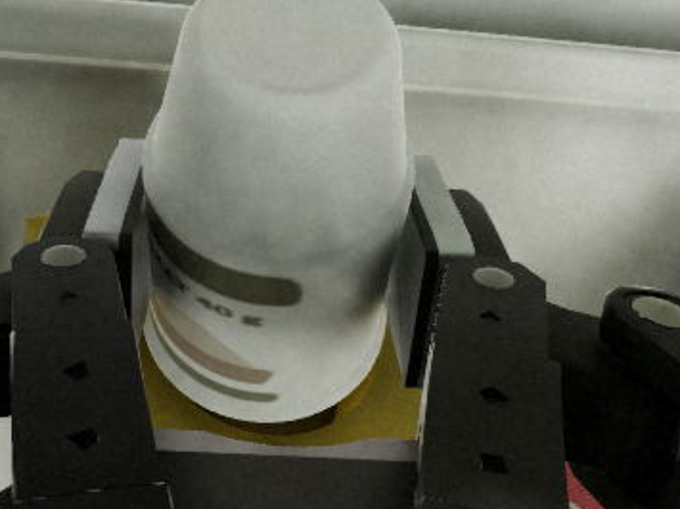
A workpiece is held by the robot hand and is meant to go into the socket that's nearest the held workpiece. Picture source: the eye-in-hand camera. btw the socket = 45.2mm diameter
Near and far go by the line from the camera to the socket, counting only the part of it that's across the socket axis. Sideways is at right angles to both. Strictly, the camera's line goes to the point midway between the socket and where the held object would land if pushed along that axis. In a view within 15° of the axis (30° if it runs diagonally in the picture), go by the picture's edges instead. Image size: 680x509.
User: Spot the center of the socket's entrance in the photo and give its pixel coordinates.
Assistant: (267, 318)
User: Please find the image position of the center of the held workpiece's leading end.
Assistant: (263, 310)
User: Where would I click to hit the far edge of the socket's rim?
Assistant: (313, 233)
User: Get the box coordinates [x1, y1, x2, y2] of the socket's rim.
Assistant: [148, 216, 381, 435]
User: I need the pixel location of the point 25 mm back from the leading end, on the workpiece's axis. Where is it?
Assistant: (271, 231)
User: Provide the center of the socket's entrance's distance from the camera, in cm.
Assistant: 18.0 cm
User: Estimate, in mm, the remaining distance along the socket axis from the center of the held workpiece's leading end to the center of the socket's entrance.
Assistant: 7.5 mm
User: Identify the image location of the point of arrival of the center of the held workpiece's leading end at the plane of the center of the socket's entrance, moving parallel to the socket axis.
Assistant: (253, 328)
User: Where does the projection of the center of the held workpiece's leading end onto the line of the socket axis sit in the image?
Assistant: (277, 299)
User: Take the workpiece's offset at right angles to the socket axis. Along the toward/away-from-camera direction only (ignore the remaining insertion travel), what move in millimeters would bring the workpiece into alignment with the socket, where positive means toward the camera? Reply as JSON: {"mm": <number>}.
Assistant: {"mm": -3.4}
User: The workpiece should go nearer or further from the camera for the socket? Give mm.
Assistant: Further, 3.4 mm.
